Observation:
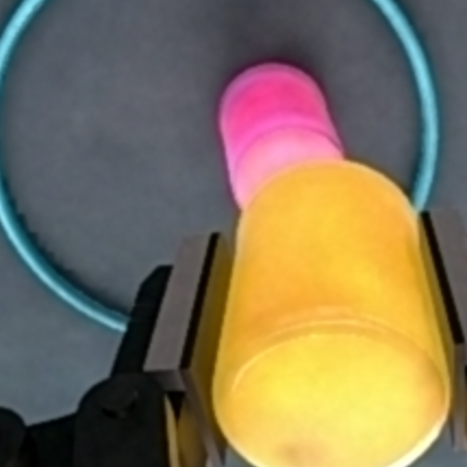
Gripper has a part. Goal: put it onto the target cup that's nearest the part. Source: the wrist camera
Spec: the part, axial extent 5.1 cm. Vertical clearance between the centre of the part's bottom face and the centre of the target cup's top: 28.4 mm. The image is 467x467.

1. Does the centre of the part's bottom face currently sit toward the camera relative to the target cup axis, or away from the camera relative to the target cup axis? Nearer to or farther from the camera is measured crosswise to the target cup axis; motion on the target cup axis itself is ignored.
Away
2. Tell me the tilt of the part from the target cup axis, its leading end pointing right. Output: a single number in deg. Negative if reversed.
9
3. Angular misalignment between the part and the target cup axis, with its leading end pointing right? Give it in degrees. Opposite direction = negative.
9
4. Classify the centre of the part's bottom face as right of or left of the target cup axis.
Right
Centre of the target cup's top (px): [292, 183]
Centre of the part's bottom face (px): [328, 244]
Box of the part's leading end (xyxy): [237, 159, 419, 320]
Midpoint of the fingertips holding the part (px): [326, 284]
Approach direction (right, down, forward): [-0.18, -0.35, 0.92]
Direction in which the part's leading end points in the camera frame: [-0.02, -0.36, 0.93]
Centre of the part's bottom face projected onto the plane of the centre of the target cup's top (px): [309, 189]
